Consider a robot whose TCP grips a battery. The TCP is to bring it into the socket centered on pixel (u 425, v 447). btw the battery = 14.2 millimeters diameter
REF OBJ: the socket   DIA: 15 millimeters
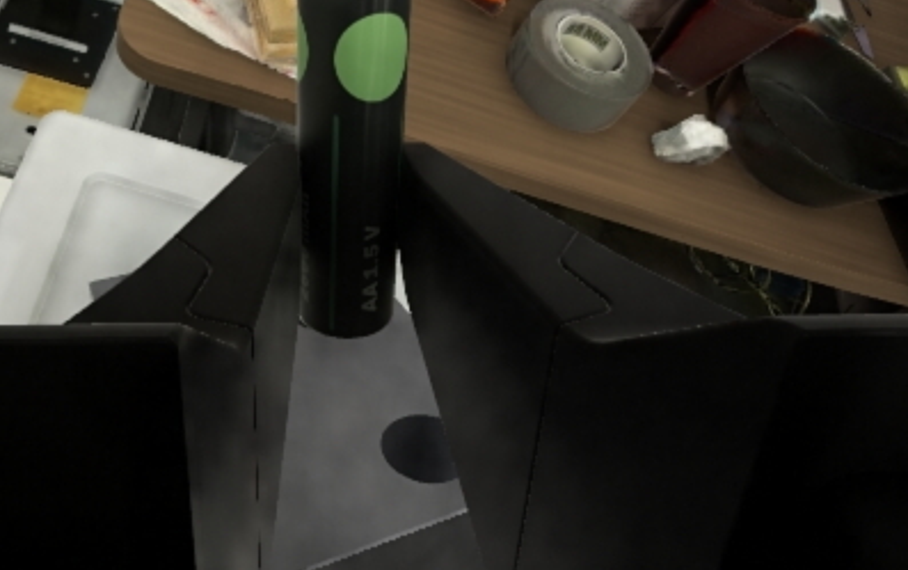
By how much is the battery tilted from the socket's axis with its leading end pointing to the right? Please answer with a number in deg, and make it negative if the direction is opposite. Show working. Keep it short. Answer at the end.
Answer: Leading end at (344, 311)
30 mm back along its center line: (350, 122)
If it were straight, that would be at (349, 121)
The difference has a component of 0.9 px to the right
At about 7.56 px/mm, that's 0.9 / 7.56 = 0.1 mm
Its tail end leans asin(0.1 / 30) = 0° that way
=> 0
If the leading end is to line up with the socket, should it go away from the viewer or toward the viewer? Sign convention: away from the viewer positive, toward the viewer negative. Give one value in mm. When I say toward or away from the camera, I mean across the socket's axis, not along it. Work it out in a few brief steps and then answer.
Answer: Leading end at (344, 311), socket at (425, 447)
Gap along the axis ≈ 30.4 mm
Pushed straight in, it lands at (341, 469)
Its miss has a component of 31.2 px toward the viewer
Scale that way ≈ 4.7 px/mm
Offset = 31.2 / 4.7 = 6.6 mm
=> 6.6
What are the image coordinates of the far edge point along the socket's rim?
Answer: (425, 415)
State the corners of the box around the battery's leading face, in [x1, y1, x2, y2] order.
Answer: [296, 283, 393, 342]
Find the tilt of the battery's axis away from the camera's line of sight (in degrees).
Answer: 54°
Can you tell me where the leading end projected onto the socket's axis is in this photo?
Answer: (437, 292)
